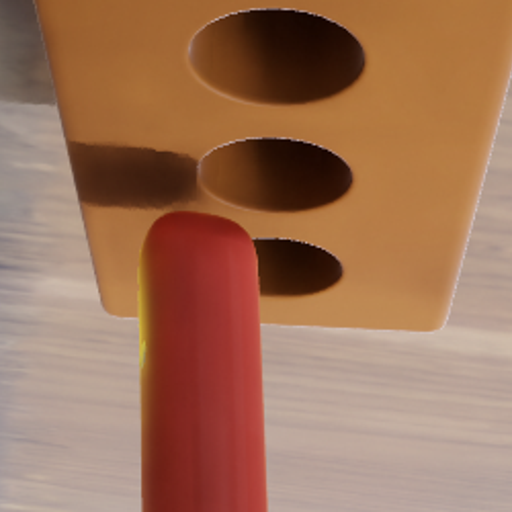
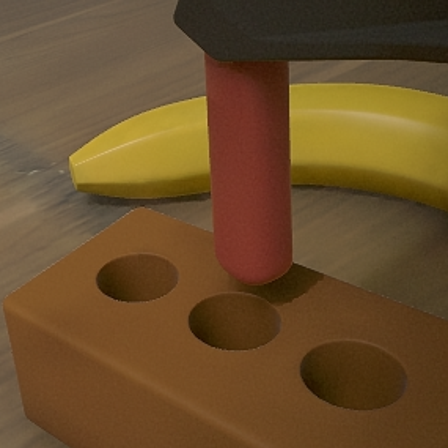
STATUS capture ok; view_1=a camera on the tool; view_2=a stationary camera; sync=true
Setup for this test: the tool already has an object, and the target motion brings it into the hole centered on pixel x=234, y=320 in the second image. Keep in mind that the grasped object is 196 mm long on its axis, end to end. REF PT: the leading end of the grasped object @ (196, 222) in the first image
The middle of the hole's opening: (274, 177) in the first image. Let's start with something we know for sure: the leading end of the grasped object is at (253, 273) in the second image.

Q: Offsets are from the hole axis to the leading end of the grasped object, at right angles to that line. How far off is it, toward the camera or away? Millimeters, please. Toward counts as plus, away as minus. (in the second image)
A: -9.2 mm
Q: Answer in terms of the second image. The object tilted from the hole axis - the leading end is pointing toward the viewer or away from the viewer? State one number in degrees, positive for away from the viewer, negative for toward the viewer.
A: 1
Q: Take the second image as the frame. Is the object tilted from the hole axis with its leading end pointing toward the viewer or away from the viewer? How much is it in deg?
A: Away, 1°
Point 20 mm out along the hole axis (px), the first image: (270, 324)
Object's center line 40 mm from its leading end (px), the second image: (259, 110)
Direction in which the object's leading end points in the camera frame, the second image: [0.11, 0.81, 0.58]
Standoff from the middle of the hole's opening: 6.1 mm
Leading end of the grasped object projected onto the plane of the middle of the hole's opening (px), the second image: (252, 295)
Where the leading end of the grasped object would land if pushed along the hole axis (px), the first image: (199, 180)
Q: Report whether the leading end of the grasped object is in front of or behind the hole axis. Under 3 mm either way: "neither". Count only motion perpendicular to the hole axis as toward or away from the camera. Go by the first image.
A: neither
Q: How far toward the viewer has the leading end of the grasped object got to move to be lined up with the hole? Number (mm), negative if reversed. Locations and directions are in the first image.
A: 2.1
